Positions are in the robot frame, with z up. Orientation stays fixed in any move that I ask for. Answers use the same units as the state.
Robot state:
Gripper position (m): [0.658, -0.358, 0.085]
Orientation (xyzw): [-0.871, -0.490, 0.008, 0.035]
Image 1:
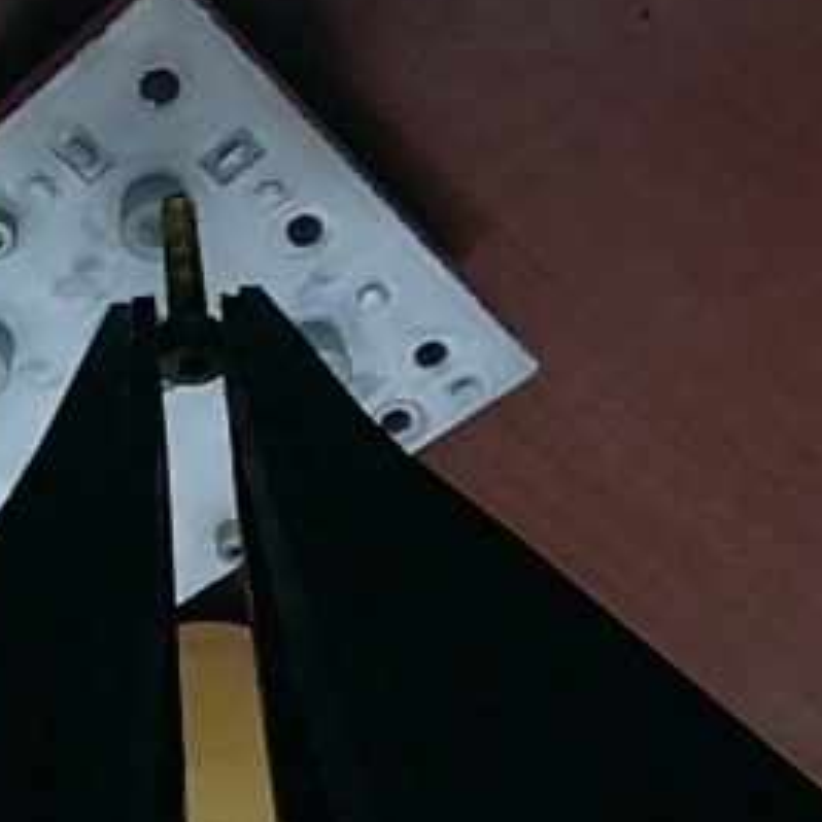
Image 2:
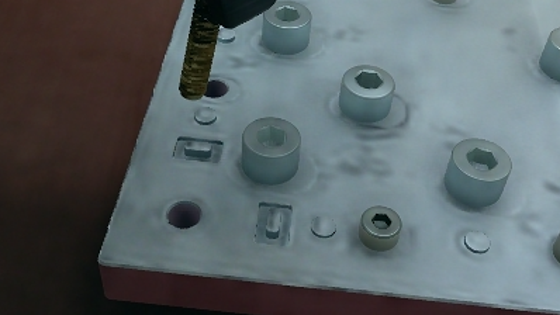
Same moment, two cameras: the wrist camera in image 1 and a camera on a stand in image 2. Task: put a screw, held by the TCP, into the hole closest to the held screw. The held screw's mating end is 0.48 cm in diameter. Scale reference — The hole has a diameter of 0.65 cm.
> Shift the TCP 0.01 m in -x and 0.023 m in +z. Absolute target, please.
[0.648, -0.358, 0.108]

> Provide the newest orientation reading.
[-0.871, -0.490, 0.008, 0.035]

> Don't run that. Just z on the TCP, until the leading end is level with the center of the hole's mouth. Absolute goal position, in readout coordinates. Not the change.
[0.658, -0.358, 0.055]
